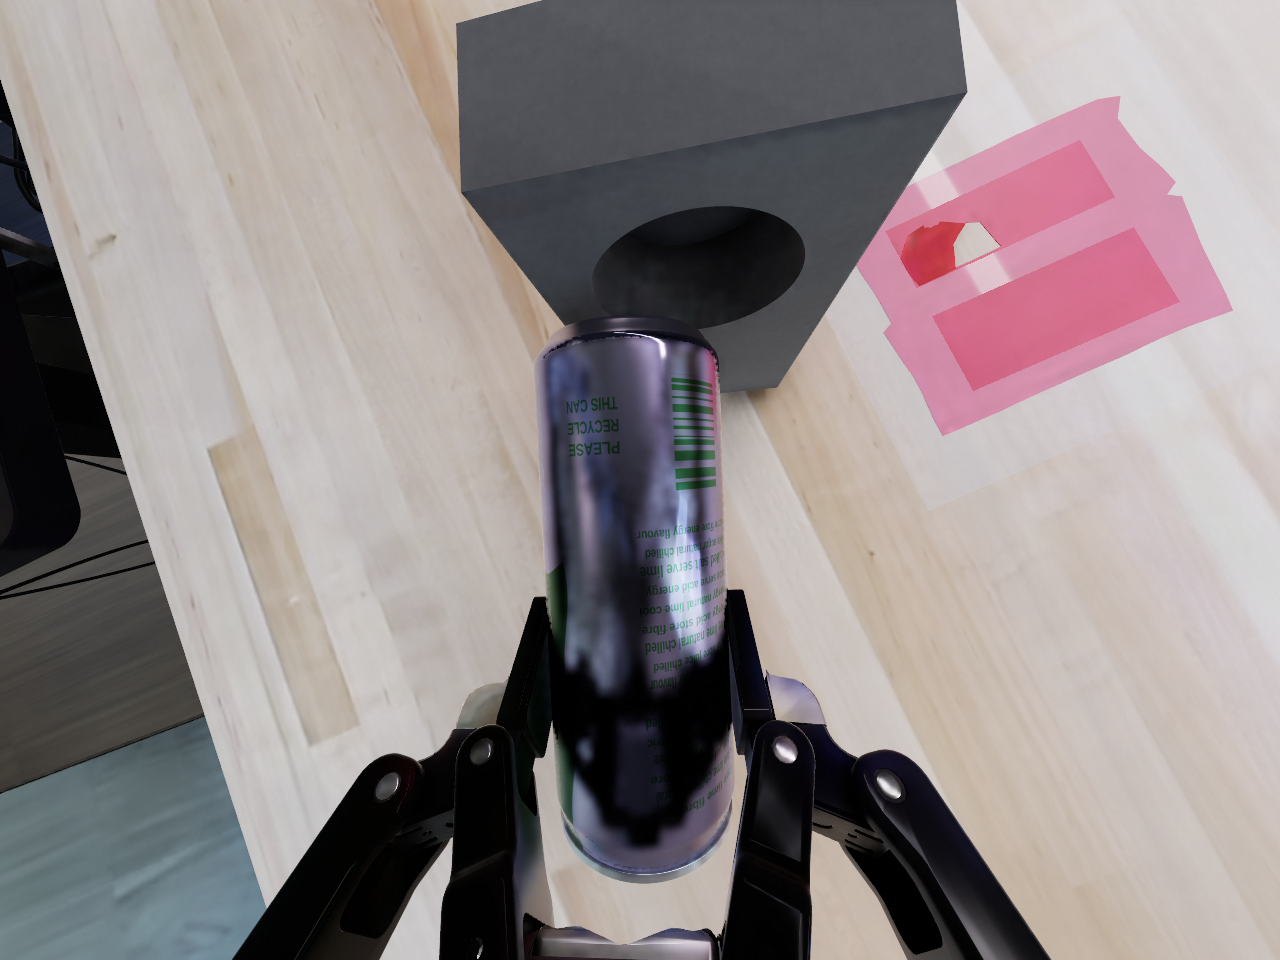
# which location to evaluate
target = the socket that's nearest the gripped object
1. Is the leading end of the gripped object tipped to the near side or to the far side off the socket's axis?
Near side
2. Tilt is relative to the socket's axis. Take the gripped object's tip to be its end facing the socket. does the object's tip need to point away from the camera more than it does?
yes
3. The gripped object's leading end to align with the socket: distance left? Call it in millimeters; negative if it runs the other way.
-20.1
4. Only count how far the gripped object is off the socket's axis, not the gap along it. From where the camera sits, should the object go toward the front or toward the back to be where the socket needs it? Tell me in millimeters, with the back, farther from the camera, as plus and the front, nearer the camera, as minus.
-8.4 mm
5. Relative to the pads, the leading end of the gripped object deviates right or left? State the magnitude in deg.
0°
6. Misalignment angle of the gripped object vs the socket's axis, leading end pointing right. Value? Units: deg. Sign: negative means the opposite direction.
1
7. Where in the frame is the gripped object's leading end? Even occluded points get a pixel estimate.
[625, 343]
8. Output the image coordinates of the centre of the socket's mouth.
[694, 284]
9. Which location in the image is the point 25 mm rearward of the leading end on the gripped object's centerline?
[629, 429]
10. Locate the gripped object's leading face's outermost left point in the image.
[549, 348]
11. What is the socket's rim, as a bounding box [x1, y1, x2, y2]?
[591, 206, 805, 330]
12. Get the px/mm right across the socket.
3.8
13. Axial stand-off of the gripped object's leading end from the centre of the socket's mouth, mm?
10.6 mm
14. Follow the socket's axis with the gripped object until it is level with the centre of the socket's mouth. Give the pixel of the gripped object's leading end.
[623, 307]
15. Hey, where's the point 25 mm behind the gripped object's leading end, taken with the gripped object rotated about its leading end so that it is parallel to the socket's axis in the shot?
[630, 428]
